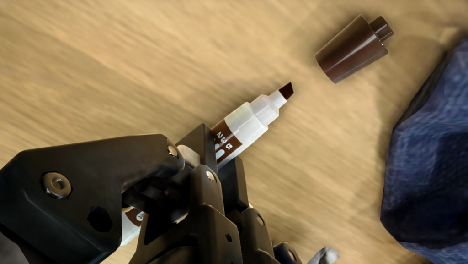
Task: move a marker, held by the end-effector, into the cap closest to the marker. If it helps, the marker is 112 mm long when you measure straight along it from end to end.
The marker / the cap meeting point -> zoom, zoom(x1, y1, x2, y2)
zoom(240, 20, 380, 160)
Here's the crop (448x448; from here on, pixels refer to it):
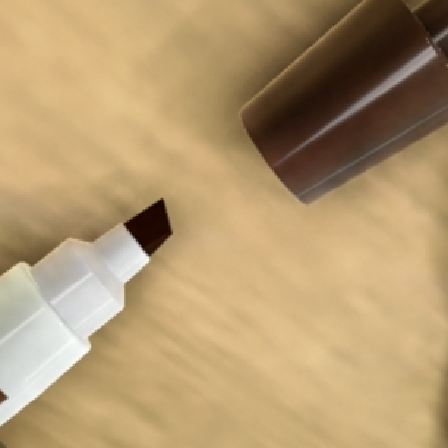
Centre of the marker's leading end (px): (171, 208)
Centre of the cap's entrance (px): (273, 158)
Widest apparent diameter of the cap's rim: 106 px
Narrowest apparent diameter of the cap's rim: 15 px
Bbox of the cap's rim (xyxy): [241, 114, 305, 201]
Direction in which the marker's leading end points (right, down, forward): [0.77, -0.61, -0.19]
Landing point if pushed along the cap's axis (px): (263, 140)
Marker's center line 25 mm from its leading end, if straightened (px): (34, 308)

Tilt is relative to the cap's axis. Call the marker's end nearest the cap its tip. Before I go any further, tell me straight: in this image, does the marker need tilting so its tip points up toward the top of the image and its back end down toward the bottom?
No

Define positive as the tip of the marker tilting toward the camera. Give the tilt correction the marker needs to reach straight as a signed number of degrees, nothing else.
14.0

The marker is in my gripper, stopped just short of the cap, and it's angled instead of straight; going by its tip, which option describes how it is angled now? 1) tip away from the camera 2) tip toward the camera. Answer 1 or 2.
1

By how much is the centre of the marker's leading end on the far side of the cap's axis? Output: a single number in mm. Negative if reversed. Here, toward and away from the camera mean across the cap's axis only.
2
